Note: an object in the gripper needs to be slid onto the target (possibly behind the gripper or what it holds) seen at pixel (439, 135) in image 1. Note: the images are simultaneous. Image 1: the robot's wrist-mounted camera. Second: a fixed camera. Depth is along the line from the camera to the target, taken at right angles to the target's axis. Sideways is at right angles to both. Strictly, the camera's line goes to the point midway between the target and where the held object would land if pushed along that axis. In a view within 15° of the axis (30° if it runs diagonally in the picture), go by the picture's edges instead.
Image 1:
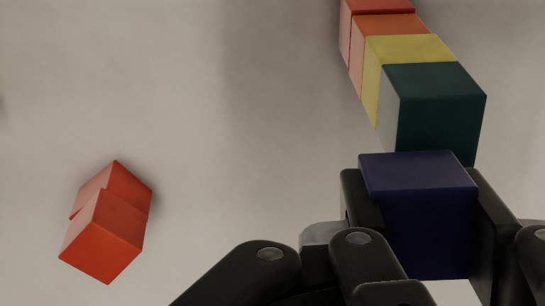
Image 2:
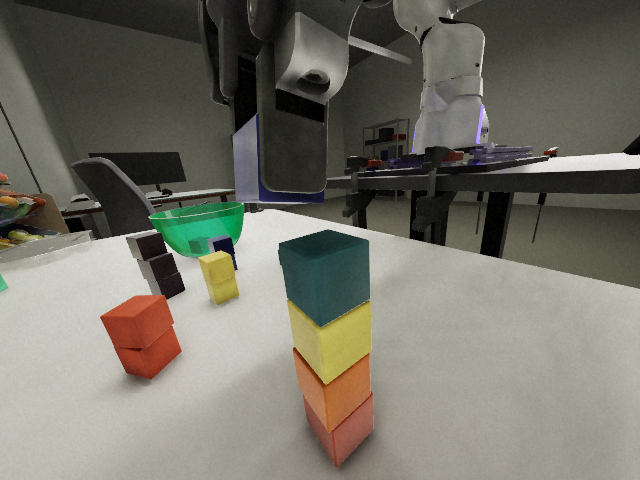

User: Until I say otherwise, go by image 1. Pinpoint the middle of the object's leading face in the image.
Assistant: [403, 193]
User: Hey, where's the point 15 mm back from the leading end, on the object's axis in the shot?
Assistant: [414, 217]
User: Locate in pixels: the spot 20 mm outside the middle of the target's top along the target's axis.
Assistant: [461, 172]
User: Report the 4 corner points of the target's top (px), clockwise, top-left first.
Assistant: [400, 98], [489, 94], [474, 170], [392, 174]
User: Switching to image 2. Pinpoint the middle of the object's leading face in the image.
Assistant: [278, 202]
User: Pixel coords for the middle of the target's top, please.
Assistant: [322, 241]
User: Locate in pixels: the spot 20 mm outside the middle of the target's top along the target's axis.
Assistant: [317, 187]
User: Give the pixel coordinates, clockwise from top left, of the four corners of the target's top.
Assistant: [277, 242], [328, 228], [370, 239], [312, 260]
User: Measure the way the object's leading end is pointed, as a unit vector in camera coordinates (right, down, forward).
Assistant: [-0.01, 0.99, 0.15]
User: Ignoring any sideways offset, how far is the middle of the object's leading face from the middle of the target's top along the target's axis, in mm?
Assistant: 15.1 mm
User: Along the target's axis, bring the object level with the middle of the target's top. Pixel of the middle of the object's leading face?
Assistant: [284, 239]
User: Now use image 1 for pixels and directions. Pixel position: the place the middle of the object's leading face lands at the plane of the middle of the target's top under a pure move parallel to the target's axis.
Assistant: [390, 164]
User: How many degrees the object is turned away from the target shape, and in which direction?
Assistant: 2° counterclockwise
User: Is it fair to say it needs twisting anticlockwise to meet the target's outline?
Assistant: No
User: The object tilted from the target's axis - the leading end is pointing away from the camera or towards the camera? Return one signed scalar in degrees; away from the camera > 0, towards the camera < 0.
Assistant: 11
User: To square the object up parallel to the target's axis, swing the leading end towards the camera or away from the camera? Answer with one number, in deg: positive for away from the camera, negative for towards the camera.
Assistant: -11
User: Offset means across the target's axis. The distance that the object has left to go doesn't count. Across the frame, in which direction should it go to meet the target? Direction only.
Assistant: right
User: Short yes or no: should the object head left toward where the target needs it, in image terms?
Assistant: No
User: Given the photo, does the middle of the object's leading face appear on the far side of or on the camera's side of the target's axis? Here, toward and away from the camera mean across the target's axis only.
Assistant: Far side
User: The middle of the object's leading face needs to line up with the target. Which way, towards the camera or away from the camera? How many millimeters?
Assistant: 1.4 mm towards
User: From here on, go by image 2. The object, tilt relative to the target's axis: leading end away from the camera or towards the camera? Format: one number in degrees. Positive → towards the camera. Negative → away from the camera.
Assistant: 9
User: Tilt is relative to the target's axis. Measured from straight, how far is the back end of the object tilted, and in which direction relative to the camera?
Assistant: 9°, away from the camera
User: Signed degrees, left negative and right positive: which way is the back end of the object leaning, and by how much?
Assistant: +7°
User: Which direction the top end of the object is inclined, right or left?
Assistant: It is inclined to the right.
